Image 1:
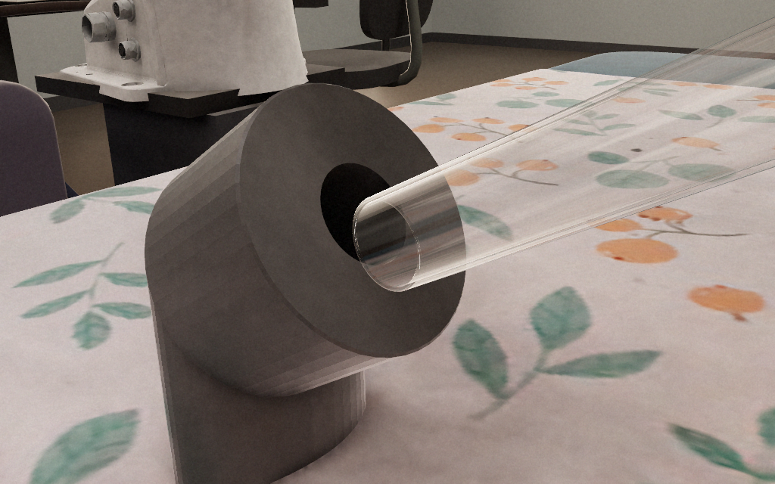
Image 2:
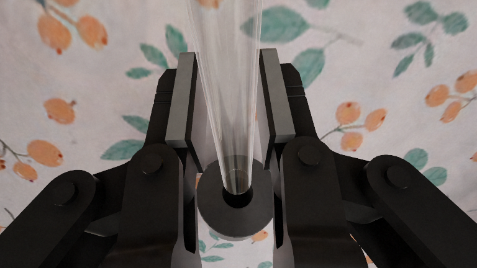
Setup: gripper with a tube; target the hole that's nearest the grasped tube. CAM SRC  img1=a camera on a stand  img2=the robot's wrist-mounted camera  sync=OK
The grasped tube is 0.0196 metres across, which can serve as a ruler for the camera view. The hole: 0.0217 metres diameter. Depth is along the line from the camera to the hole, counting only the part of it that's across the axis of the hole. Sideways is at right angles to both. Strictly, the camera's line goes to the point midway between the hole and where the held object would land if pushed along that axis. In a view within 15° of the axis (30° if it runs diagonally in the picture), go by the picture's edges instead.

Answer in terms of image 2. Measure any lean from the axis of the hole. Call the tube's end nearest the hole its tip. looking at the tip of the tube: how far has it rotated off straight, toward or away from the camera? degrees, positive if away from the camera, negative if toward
-3°
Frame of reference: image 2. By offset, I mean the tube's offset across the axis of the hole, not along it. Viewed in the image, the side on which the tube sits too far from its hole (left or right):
Left
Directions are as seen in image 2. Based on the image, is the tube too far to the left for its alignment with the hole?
Yes
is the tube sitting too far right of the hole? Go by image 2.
no
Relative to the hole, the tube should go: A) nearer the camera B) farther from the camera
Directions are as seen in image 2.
A
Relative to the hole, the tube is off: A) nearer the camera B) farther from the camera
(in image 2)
B
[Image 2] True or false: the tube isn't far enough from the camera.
False
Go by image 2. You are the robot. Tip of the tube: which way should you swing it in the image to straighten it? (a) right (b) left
b
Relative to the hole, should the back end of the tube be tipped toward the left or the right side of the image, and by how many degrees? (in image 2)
Toward the right side, 6 degrees
